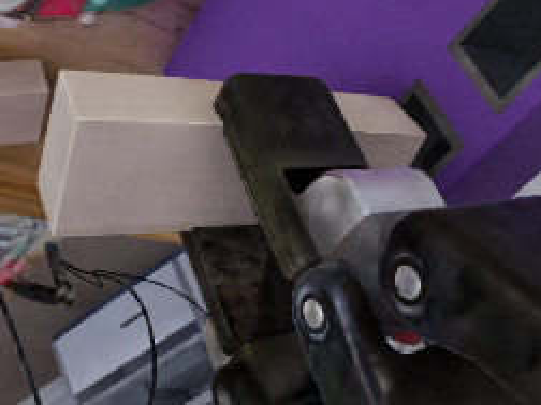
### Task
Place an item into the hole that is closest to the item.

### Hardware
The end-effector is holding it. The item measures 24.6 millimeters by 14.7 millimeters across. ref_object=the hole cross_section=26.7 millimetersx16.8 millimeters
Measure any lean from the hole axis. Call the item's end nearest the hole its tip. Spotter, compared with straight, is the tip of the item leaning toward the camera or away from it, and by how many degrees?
Toward the camera, 6°
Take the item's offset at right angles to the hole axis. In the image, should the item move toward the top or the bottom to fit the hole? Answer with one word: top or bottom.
top
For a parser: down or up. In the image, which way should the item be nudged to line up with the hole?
up
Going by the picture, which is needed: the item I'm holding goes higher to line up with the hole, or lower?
higher
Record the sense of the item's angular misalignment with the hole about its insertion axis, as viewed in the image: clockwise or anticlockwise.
anticlockwise
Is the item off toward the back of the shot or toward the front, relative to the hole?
Toward the front
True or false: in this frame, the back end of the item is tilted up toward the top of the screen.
True
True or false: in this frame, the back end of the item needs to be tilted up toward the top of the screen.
False
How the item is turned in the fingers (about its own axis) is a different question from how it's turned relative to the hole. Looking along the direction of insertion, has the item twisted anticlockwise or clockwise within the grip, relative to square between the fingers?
anticlockwise
